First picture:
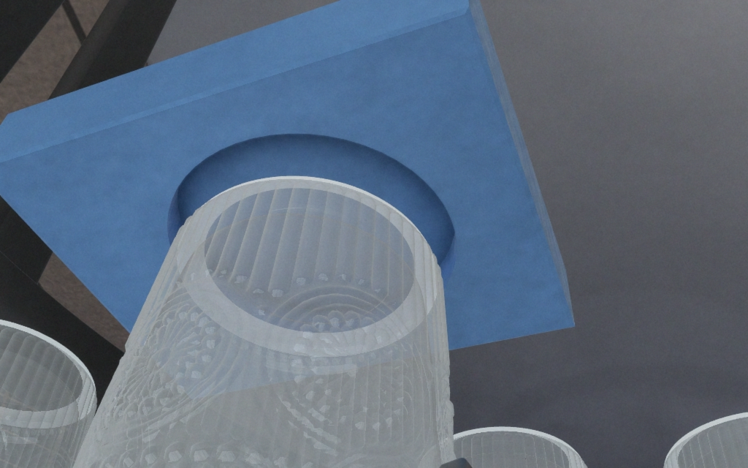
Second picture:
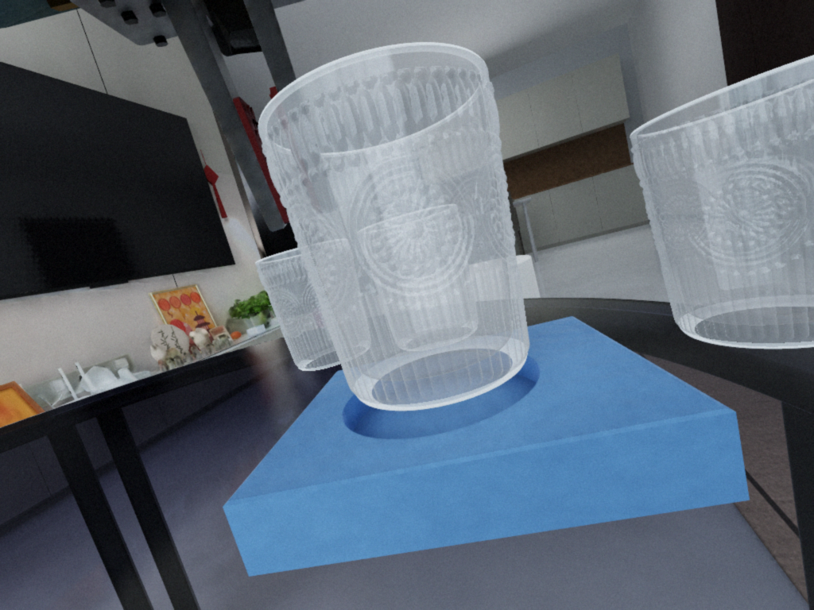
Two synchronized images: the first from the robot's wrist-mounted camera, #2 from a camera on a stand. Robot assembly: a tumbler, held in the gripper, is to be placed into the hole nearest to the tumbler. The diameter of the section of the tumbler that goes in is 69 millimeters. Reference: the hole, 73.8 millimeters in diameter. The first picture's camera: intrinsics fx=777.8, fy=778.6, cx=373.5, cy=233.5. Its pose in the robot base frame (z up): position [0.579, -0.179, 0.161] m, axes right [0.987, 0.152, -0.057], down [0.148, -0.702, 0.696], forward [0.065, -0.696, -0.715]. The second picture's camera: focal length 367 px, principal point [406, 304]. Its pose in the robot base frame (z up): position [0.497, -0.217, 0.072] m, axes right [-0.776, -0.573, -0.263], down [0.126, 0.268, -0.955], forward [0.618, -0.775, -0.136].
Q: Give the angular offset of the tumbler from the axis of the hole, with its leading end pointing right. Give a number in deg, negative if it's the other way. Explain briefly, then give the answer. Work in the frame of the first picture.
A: Leading end at [309, 266]
50 mm back along its center line: [279, 440]
If it were straight, that would be at [282, 439]
The difference has a component of 2.6 px left
At about 4.76 px/mm, that's 2.6 / 4.76 = 0.5 mm
Its rear end leans asin(0.5 / 50) = 1° that way, so its leading end points right
Answer: 1
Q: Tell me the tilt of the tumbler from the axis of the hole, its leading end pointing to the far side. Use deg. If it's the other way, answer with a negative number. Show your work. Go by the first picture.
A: If it were straight, the tumbler would be seen about 47° from end-on
It's seen about 48° from end-on
Its rear end leans 48 - 47 = 1° to the far side, so its leading end points to the near side
Answer: -1
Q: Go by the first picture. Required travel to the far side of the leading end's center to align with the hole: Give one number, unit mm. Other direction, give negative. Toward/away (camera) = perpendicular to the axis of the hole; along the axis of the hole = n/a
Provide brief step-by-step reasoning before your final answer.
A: The first picture: leading end at [309, 266], hole at [311, 249]
The second picture: leading end at [440, 373], hole at [437, 384]
Let g be the gap along the axis, d the offset away from the first picture's camera, and s the offset to the right in the first picture
s ≈ 0.1 mm
In the first picture it looks 4.4 mm out along the axis: 0.72 g + 0.69 d = 4.4
In the second picture it looks 3.6 mm out along the axis: 0.93 g + 0.28 d + 0.22 s = 3.6
Solving: g = 2.8 mm, d = 3.4 mm
Answer: -3.4
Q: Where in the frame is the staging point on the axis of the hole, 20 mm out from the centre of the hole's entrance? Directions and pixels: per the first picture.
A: [302, 309]
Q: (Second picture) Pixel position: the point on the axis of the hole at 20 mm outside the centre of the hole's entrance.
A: [424, 333]
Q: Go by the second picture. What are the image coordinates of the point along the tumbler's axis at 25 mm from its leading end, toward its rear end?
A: [424, 310]
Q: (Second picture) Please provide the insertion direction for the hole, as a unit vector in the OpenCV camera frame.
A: [0.26, 0.96, 0.14]
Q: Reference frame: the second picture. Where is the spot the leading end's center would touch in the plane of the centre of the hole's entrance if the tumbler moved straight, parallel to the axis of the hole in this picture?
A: [442, 380]
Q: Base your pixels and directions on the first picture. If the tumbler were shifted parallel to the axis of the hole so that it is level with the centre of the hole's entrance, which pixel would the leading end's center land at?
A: [310, 259]
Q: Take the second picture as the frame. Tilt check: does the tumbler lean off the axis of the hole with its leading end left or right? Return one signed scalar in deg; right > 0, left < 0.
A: -1
